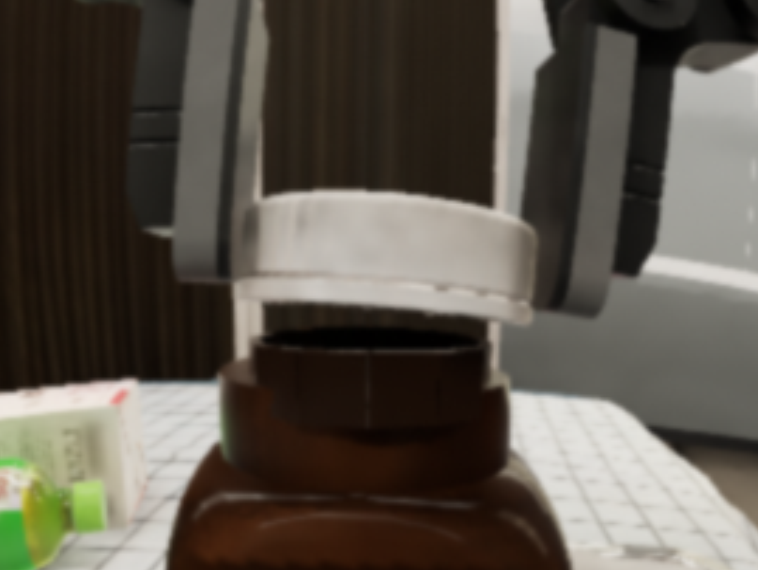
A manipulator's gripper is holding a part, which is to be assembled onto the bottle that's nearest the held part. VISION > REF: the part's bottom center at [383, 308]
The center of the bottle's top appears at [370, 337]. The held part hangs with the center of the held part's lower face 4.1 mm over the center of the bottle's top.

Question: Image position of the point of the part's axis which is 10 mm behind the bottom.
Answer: [389, 235]
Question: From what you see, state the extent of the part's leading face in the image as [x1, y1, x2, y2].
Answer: [236, 299, 530, 325]
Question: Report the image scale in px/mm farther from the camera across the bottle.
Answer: 0.8
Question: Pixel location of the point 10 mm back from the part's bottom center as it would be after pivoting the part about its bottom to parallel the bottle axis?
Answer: [384, 235]
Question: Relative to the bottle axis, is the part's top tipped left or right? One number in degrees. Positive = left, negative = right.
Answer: -4
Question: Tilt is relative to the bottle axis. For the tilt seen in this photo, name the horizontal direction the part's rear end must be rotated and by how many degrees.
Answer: Left, 4°
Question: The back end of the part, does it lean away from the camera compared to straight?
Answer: Yes
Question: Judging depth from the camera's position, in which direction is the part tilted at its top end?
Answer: Away from the camera's position
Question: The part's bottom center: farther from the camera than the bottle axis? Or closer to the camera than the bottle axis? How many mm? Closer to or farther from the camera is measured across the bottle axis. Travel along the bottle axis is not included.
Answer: Can't tell exactly from this view: probably between 11.0 mm closer and 4.0 mm farther. A closer look or another angle would help.
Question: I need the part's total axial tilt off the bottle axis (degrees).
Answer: 6
